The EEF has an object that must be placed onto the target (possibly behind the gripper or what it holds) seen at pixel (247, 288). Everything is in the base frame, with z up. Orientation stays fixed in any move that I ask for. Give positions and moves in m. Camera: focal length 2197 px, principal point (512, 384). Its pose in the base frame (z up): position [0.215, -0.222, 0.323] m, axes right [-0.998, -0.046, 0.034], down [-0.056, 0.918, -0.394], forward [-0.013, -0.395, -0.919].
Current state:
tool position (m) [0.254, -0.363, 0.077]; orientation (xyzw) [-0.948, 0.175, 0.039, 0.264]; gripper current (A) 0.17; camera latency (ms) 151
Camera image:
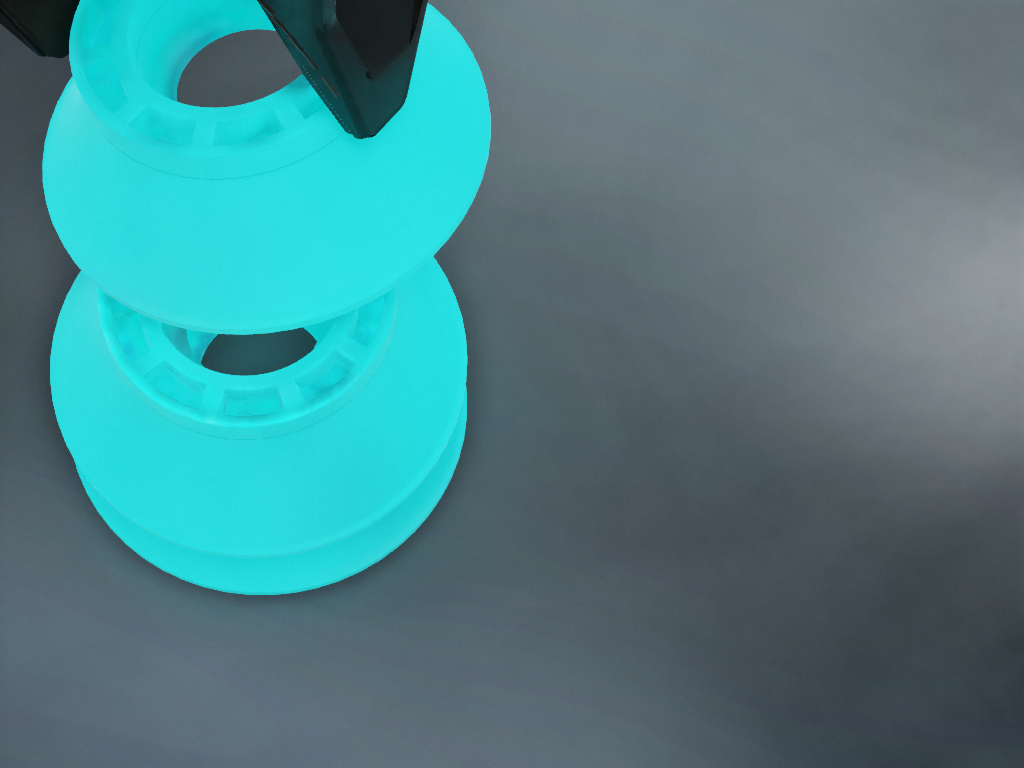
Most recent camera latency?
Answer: 151 ms
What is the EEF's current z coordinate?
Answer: 0.077
